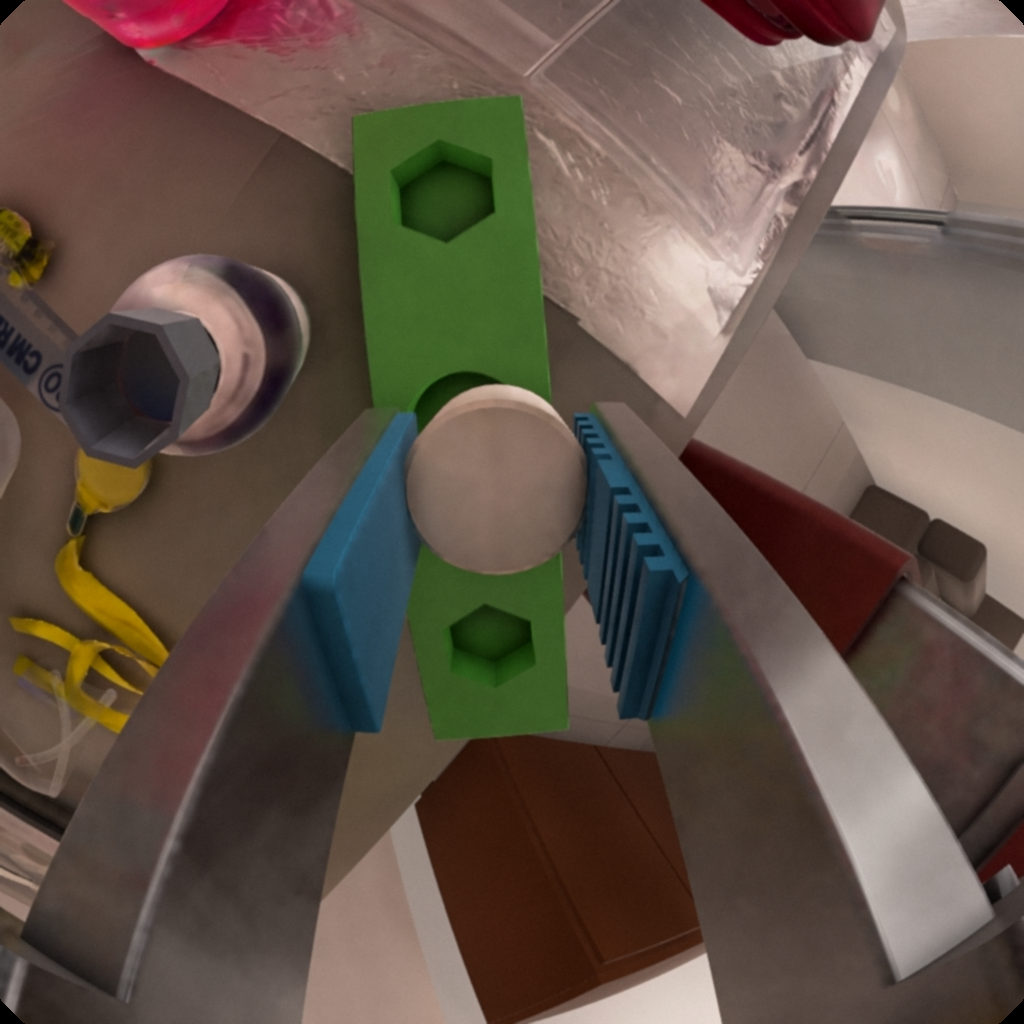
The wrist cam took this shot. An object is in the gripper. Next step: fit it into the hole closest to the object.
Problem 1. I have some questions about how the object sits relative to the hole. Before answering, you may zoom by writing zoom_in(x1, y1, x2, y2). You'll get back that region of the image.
zoom_in(320, 250, 680, 610)
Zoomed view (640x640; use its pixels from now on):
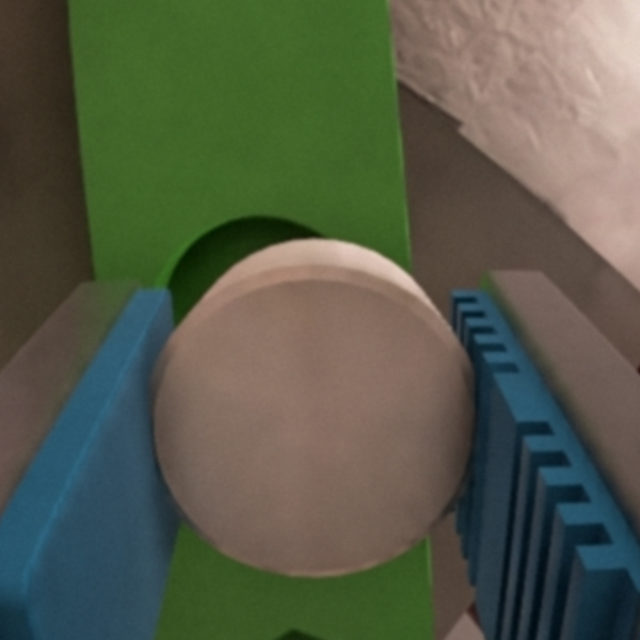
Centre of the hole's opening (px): (257, 322)
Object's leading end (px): (315, 365)
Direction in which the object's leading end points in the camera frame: [-0.02, -0.34, 0.94]

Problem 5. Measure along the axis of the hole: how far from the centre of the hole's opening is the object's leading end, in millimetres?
Hard to tell from nearly end-on: roughly 28 to 41 mm. A look from the side would help.
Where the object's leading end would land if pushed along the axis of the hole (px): (312, 324)
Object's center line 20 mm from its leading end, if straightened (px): (319, 408)
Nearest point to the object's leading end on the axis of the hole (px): (241, 361)

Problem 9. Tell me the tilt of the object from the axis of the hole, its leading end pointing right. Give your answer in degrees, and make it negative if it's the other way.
1

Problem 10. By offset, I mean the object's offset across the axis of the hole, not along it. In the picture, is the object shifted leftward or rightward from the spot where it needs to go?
It's shifted rightward.

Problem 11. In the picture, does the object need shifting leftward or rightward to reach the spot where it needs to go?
It needs shifting leftward.

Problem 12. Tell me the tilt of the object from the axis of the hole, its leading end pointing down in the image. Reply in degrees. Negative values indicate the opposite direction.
-3

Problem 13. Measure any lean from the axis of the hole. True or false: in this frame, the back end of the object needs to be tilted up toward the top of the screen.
True
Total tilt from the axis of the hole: 3°
